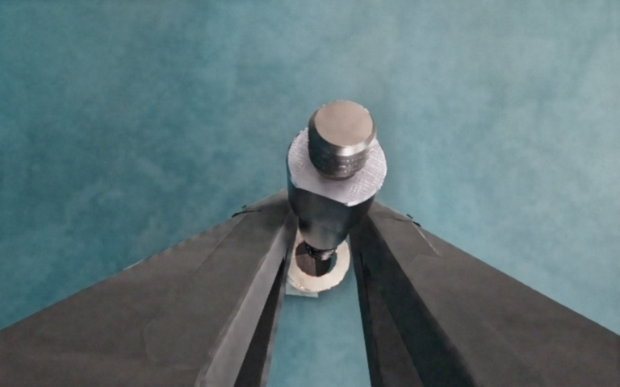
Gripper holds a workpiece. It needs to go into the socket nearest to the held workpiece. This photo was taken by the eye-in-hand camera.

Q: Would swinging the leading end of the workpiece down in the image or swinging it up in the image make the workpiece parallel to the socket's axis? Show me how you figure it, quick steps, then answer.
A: Leading end at (320, 244)
50 mm back along its center line: (334, 173)
If it were straight, that would be at (363, 200)
The difference has a component of 26.4 px up in the image
At about 4.51 px/mm, that's 26.4 / 4.51 = 5.9 mm
Its back end leans asin(5.9 / 50) = 7° that way, so its leading end points down in the image
=> Up
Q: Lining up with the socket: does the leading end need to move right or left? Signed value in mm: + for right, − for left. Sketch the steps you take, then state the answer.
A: Leading end at (320, 244), socket at (316, 255)
Gap along the axis ≈ 7.1 mm
Pushed straight in, it lands at (317, 248)
Its miss has a component of 1.2 px right
Scale that way ≈ 2.72 px/mm
Offset = 1.2 / 2.72 = 0.4 mm
=> -0.4
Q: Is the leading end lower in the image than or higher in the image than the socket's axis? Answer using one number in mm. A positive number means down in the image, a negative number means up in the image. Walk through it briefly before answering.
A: Leading end at (320, 244), socket at (316, 255)
Gap along the axis ≈ 7.1 mm
Pushed straight in, it lands at (317, 248)
Its miss has a component of 6.8 px up in the image
Scale that way ≈ 2.75 px/mm
Offset = 6.8 / 2.75 = 2.5 mm
=> -2.5
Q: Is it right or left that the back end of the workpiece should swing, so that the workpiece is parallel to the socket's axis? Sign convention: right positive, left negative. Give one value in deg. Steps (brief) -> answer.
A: Leading end at (320, 244)
50 mm back along its center line: (334, 173)
If it were straight, that would be at (363, 200)
The difference has a component of 27.3 px left
At about 4.69 px/mm, that's 27.3 / 4.69 = 5.8 mm
Its back end leans asin(5.8 / 50) = 7° that way, so its leading end points right
=> 7
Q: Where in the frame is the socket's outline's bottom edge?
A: (316, 277)
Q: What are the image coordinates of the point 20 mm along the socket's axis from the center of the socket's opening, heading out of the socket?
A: (326, 245)
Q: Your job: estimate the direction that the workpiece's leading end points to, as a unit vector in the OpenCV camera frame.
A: [-0.03, 0.44, 0.90]
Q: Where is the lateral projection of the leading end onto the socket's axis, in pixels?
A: (319, 251)
